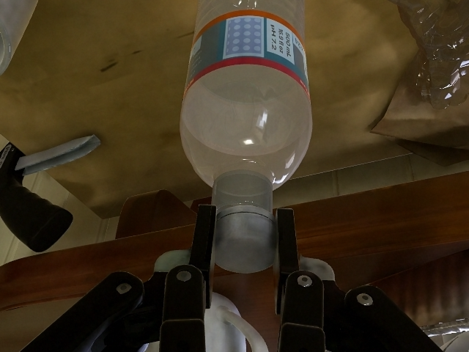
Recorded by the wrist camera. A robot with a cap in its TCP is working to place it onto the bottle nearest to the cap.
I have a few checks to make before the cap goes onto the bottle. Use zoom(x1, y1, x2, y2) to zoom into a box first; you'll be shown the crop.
zoom(190, 160, 310, 280)
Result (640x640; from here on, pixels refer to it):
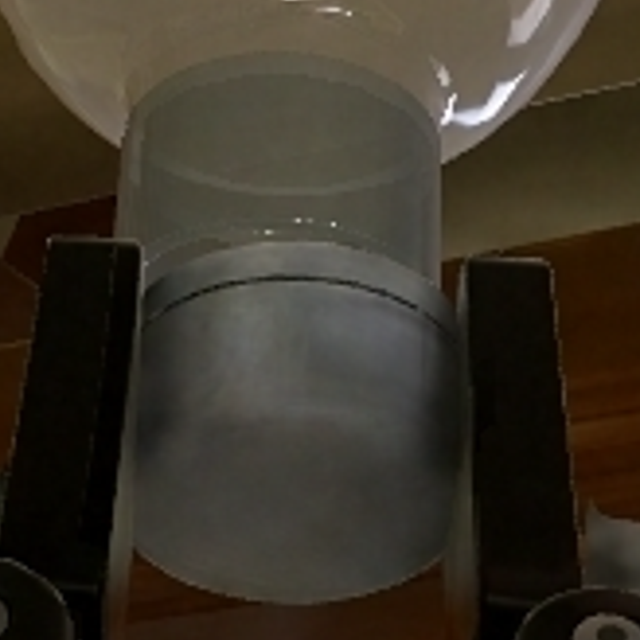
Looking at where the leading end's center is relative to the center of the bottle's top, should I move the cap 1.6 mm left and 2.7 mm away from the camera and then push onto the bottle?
No. Swing the cap's tail end 6° away from the camera, pivoting on its leading end. Then make that move, and push it straight on.
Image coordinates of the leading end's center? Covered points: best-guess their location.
(293, 347)
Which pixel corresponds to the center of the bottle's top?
(274, 312)
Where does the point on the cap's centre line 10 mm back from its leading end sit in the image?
(292, 455)
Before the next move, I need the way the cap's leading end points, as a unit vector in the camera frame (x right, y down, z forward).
[0.03, -0.73, 0.69]
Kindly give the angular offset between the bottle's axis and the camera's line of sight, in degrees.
58
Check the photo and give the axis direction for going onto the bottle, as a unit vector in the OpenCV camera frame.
[0.05, -0.80, 0.60]
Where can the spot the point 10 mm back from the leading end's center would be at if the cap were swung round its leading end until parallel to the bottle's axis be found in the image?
(288, 463)
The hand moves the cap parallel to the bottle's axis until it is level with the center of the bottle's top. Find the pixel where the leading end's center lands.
(295, 295)
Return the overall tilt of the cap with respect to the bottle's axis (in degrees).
7
